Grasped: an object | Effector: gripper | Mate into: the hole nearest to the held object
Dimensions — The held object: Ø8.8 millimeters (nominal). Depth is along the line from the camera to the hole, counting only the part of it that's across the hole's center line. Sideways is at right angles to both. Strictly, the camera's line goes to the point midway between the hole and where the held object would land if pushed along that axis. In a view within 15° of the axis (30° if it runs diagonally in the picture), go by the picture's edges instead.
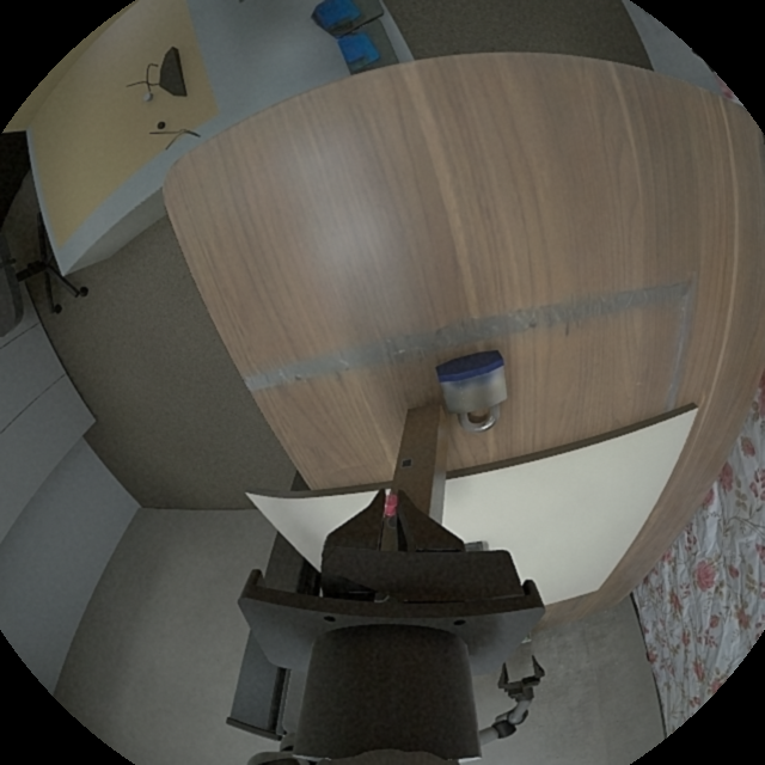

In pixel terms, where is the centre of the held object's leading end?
(389, 511)
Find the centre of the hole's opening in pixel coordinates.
(395, 520)
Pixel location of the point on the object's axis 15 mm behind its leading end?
(391, 498)
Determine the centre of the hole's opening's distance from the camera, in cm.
21.0 cm
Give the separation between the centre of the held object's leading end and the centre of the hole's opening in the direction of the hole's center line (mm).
11
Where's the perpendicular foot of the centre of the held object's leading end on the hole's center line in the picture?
(389, 511)
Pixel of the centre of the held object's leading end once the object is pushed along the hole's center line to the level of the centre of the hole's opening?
(395, 520)
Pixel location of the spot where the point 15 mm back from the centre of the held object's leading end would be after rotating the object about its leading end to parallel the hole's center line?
(380, 497)
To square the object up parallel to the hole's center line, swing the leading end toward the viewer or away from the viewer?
Toward
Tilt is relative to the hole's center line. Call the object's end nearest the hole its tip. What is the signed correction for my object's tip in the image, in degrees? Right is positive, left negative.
20°
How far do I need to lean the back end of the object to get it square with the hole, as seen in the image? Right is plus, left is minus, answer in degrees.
-20°
